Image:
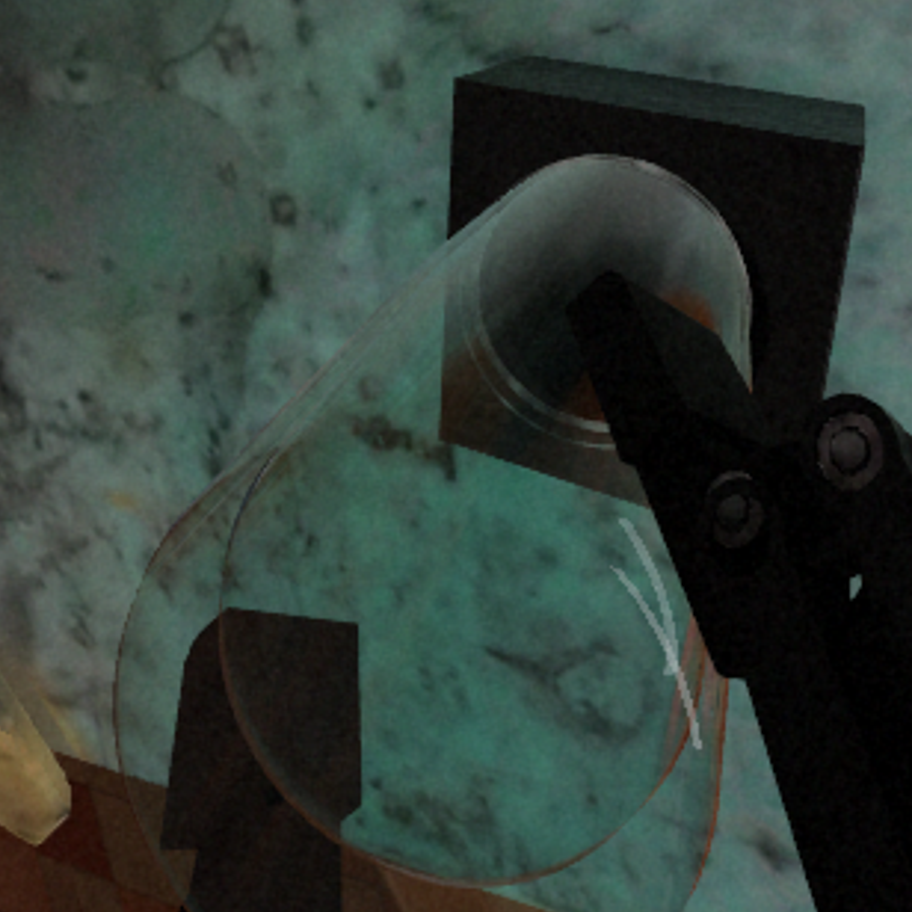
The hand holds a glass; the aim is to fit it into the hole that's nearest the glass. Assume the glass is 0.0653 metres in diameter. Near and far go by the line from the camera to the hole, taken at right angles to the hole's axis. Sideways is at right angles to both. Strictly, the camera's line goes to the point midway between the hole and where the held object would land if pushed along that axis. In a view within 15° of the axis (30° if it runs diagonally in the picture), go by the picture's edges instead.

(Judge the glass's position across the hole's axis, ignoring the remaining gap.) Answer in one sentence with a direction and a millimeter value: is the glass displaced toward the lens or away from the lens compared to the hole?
It is displaced 4.3 mm toward the lens.
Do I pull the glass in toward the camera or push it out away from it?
Push it out away from the camera, 4.3 mm.
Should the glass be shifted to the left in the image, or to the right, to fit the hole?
It should be shifted to the right.
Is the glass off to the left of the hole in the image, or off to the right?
It's off to the left.
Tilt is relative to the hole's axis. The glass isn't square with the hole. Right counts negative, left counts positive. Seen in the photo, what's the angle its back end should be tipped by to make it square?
5°
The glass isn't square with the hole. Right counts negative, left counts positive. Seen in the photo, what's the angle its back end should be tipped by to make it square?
5°
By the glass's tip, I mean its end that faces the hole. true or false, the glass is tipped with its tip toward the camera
false
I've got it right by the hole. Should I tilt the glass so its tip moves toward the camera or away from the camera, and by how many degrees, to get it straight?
Tip toward the camera, 12°
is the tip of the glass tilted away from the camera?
yes
